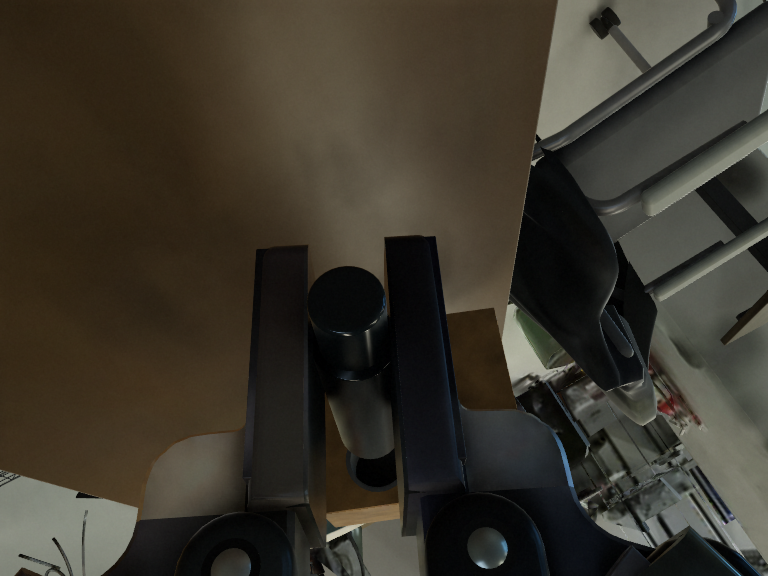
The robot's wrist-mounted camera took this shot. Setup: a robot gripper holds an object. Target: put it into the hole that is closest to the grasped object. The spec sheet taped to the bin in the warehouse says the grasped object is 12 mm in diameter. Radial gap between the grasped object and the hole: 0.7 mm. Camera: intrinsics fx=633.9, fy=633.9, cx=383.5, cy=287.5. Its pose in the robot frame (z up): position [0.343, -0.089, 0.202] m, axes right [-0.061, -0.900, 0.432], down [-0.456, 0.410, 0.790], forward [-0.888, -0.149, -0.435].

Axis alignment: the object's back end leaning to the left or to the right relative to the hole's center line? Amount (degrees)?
right, 1°

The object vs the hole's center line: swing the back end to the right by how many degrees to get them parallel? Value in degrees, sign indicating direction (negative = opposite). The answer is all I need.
-1

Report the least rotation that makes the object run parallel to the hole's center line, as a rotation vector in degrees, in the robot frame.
[0, -1, 2]

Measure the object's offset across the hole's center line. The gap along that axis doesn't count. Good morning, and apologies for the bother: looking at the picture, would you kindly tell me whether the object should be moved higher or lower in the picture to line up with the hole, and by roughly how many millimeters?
Higher, by 1.9 mm

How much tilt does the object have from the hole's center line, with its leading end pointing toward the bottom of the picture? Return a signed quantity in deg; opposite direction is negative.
1

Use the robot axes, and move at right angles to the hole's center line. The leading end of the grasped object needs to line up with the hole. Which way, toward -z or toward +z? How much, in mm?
-z, 2.2 mm

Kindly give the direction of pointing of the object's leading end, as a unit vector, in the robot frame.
[-1.00, 0.03, 0.01]

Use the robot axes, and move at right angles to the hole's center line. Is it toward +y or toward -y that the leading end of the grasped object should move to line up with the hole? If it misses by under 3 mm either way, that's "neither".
neither
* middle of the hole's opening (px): (377, 458)
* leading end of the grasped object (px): (370, 428)
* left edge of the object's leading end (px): (340, 428)
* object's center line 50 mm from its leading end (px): (349, 314)
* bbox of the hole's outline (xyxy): [350, 431, 405, 487]
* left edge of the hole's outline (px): (350, 459)
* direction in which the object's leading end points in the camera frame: [0.04, 0.48, 0.88]

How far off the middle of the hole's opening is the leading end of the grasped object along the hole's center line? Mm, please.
Hard to tell from nearly end-on: probably 21 to 38 mm. A look from the side would help.
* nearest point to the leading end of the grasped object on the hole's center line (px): (365, 419)
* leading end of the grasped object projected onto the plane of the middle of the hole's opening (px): (382, 466)
